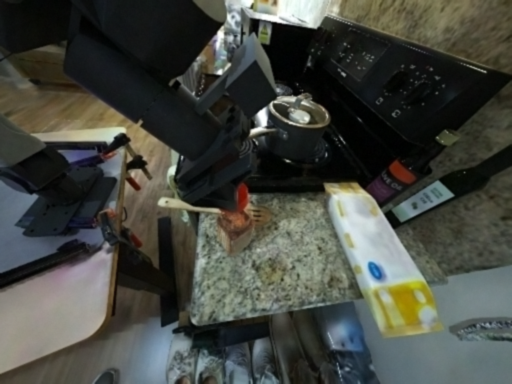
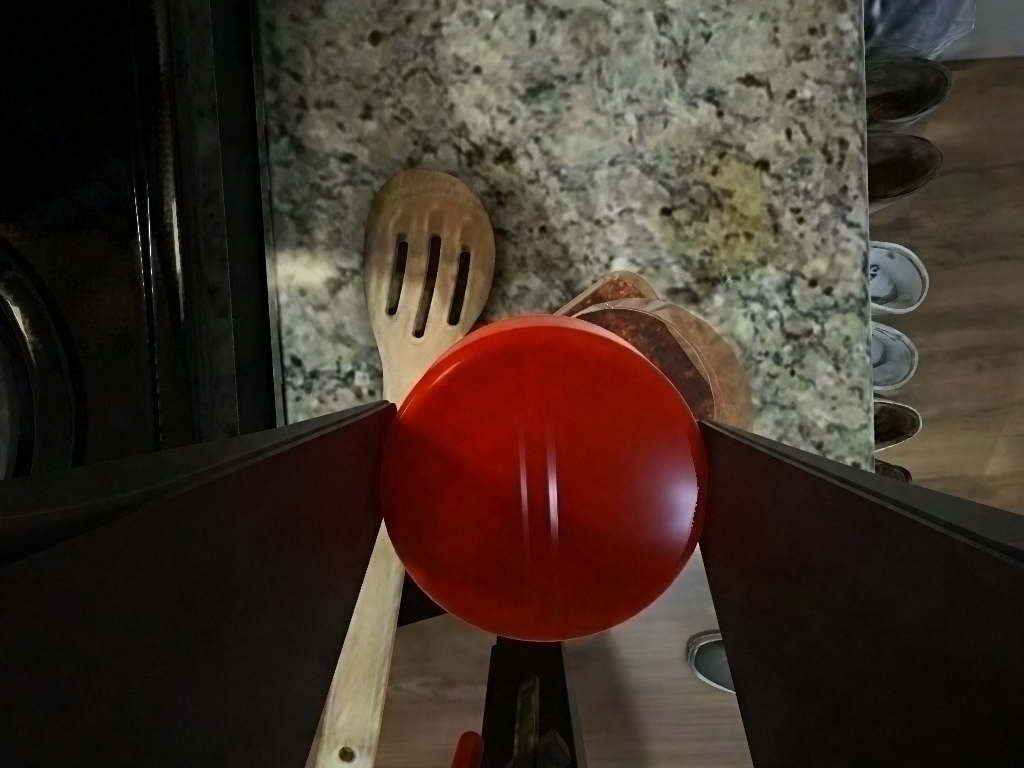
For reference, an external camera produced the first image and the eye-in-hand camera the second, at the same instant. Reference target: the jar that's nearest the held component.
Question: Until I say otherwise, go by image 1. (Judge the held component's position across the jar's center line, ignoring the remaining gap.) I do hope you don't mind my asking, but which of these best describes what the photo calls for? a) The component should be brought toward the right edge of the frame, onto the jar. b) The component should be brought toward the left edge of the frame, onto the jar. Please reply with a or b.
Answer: a
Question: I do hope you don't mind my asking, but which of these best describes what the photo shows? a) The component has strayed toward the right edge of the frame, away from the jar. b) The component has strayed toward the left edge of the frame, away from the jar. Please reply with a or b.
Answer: b
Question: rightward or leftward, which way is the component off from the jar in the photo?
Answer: leftward
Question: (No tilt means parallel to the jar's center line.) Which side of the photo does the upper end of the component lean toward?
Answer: The left.
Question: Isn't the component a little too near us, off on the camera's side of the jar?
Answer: No
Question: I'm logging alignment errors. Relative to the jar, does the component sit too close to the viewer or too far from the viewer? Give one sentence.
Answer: It sits too far from the viewer.
